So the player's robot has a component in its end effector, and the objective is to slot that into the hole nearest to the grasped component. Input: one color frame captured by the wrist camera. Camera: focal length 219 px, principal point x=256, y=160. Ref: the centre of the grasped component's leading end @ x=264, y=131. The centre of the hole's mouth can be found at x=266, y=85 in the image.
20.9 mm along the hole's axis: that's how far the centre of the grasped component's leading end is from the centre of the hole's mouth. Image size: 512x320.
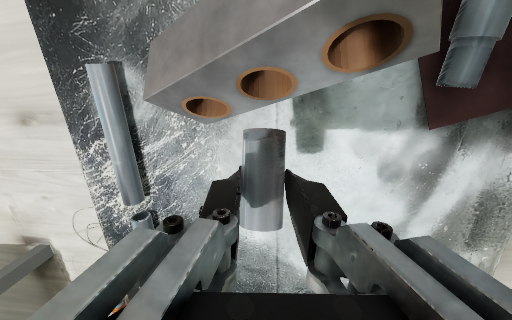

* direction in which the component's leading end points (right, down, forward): [0.04, -1.00, 0.02]
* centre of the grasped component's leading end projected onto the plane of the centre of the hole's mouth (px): x=265, y=98
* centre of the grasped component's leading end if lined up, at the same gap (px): x=265, y=122
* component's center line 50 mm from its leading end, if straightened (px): x=263, y=222

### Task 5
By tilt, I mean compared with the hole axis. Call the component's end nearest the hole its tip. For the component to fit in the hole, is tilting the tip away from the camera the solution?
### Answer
Yes
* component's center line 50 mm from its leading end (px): x=261, y=219

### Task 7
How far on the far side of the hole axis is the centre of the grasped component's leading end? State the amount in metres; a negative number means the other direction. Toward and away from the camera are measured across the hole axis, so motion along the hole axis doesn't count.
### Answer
+0.014

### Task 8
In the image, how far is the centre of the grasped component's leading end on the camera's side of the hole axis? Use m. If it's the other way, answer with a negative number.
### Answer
-0.014
